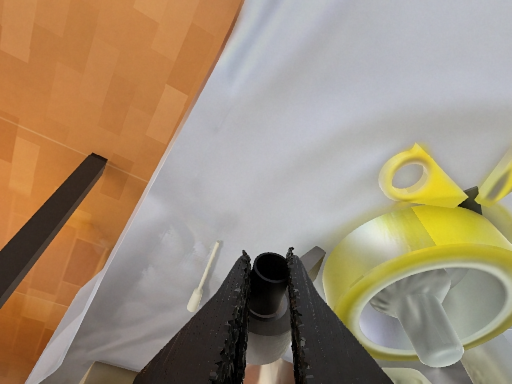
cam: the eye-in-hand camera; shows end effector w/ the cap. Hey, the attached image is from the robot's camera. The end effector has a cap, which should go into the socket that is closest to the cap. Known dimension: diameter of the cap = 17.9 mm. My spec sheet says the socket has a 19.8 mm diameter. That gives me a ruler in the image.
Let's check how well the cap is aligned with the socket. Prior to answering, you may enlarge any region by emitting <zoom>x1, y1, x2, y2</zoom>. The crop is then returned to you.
<zoom>210, 240, 310, 340</zoom>
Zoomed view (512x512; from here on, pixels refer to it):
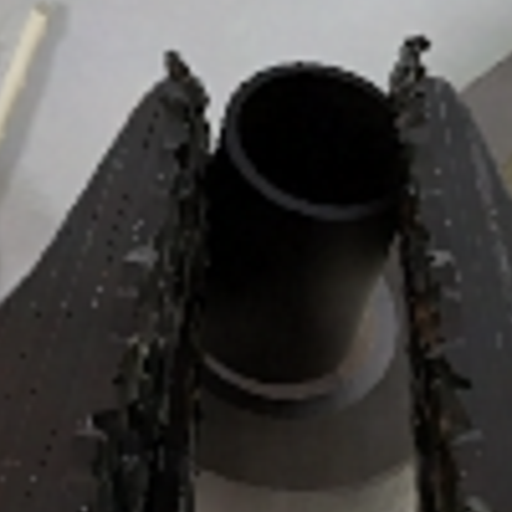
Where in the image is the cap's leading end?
(269, 309)
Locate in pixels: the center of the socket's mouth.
(278, 308)
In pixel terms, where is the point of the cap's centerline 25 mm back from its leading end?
(322, 137)
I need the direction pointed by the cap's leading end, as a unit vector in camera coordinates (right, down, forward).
[-0.18, 0.81, 0.56]
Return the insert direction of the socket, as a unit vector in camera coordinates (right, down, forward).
[-0.15, 0.82, 0.56]
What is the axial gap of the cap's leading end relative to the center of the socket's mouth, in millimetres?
1.8 mm
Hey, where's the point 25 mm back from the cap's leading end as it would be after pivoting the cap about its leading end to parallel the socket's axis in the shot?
(313, 135)
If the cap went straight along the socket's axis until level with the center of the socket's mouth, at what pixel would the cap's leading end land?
(266, 320)
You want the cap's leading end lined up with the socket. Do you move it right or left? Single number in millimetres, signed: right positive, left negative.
0.8
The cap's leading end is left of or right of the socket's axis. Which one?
Left
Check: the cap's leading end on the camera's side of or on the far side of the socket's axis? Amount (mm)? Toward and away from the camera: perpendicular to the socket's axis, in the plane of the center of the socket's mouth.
Camera's side, 1.8 mm
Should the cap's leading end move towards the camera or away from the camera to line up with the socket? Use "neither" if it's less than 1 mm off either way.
Away
